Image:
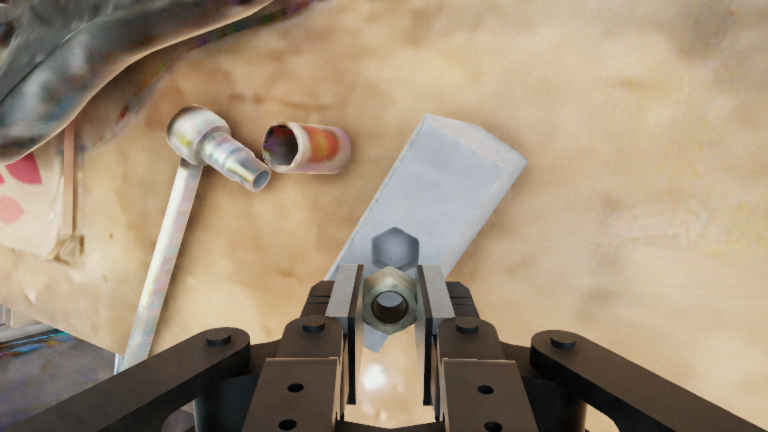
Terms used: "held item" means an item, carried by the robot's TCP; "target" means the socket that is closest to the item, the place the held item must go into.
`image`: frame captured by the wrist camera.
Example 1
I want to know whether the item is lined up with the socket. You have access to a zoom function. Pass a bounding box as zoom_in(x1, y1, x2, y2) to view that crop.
zoom_in(330, 180, 480, 330)
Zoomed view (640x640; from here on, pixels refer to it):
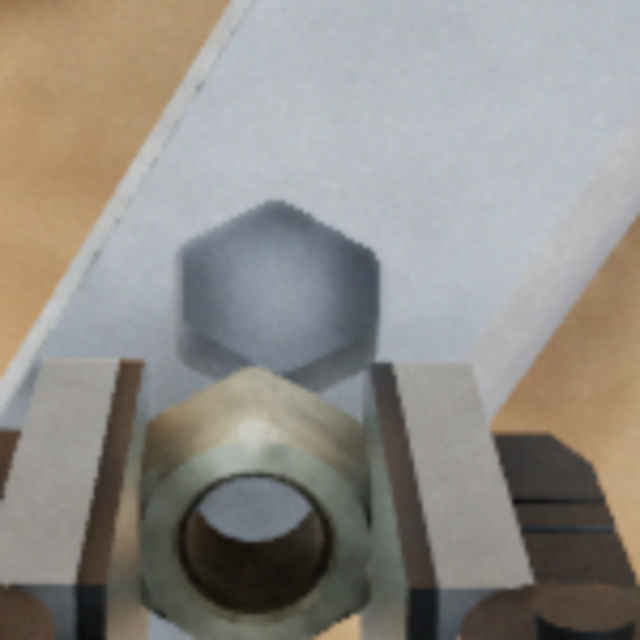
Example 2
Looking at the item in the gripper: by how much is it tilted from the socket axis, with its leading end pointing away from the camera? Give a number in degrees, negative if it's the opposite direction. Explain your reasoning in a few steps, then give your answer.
Leading end at x=254, y=478
10 mm back along its center line: x=254, y=542
If it were straight, that would be at x=243, y=554
The difference has a component of 13.3 px closer to the camera
At about 13.79 px/mm, that's 13.3 / 13.79 = 1.0 mm
Its rear end leans asin(1.0 / 10) = 6° that way, so its leading end points farther from the camera
So: 6
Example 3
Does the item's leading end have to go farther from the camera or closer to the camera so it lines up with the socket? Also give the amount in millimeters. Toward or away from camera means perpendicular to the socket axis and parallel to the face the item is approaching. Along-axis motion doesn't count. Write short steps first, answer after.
Leading end at x=254, y=478, socket at x=275, y=307
Gap along the axis ≈ 24.3 mm
Pushed straight in, it lands at x=275, y=326
Its miss has a component of 19.1 px farther from the camera
Scale that way ≈ 11.85 px/mm
Offset = 19.1 / 11.85 = 1.6 mm
So: closer, 1.6 mm
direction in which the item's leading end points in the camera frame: [0.01, -0.27, 0.96]
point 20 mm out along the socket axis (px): x=258, y=427
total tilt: 7°
